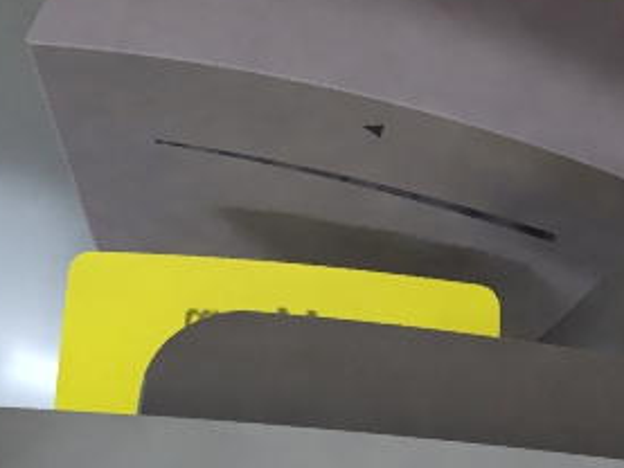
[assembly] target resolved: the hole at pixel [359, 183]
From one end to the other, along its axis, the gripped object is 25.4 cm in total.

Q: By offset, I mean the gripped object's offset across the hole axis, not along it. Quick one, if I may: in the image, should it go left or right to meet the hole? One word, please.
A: right
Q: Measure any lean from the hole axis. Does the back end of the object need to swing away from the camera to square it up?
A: No
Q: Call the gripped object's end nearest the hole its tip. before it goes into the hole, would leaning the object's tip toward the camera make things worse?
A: yes
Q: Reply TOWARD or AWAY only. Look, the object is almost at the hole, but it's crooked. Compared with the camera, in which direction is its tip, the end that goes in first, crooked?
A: TOWARD
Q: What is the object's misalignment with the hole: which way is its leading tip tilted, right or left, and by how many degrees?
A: Left, 9 degrees
